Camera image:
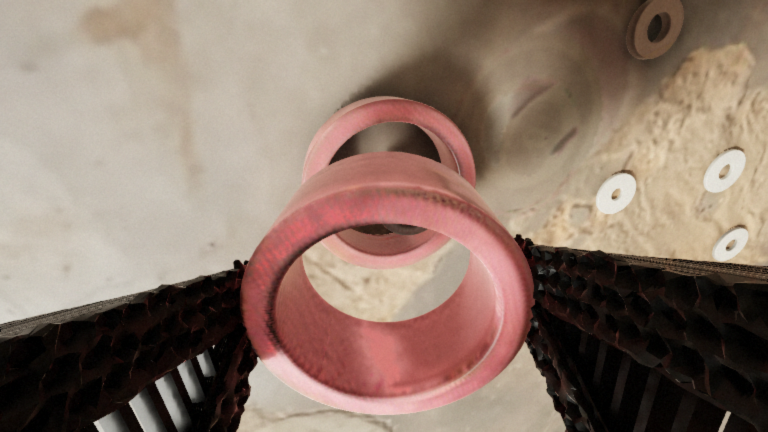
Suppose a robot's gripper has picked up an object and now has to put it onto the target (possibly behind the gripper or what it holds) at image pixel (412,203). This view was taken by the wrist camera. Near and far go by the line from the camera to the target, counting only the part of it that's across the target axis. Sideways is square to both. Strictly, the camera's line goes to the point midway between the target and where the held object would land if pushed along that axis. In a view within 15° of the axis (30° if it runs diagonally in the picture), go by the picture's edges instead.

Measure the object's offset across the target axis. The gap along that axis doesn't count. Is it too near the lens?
No
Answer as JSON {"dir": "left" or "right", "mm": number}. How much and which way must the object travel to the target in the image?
{"dir": "right", "mm": 17.5}
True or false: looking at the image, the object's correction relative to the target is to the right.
True
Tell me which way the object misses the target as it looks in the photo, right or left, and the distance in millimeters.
Left, 17.5 millimeters
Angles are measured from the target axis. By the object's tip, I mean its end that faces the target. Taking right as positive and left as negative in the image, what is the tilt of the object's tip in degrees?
11°
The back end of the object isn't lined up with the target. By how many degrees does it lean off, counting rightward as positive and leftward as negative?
-11°
